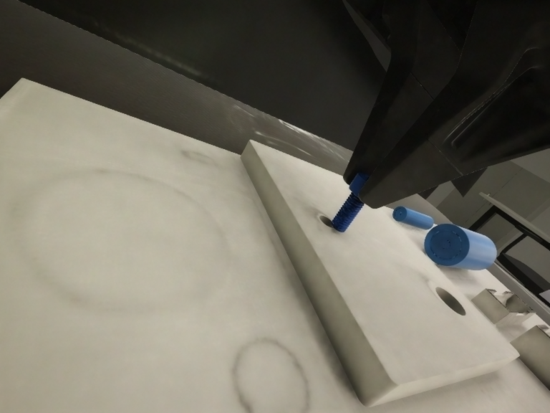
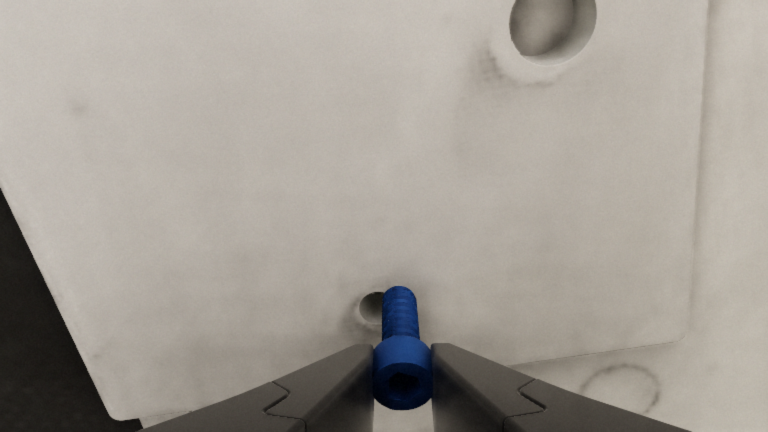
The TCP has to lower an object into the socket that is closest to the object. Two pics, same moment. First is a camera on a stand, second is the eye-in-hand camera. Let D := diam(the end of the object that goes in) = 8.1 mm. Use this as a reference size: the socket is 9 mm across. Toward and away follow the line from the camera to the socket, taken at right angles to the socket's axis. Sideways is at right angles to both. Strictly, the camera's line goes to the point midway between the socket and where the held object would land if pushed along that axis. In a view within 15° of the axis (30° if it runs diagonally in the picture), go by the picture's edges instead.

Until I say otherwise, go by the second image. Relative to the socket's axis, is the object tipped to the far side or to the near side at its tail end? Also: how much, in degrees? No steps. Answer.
far side, 4 degrees

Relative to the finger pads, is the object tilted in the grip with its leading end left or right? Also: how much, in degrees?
left, 1 degree

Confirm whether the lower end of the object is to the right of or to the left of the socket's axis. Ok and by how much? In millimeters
right, 5 mm

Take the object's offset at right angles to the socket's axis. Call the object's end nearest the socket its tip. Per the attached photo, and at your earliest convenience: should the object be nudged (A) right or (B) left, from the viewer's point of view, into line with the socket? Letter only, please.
B

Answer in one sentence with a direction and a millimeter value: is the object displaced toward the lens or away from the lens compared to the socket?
It is displaced 3 mm toward the lens.
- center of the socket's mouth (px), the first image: [327, 221]
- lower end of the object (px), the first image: [337, 227]
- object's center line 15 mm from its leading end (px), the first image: [354, 203]
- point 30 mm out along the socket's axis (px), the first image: [364, 172]
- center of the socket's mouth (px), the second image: [378, 308]
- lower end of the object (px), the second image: [399, 300]
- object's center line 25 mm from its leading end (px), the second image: [402, 376]
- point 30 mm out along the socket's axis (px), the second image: [378, 395]
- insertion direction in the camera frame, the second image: [-0.01, -0.40, 0.92]
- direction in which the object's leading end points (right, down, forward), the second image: [0.00, -0.46, 0.89]
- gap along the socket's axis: 1 mm
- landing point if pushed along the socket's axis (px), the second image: [398, 296]
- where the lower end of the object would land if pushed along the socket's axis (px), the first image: [335, 229]
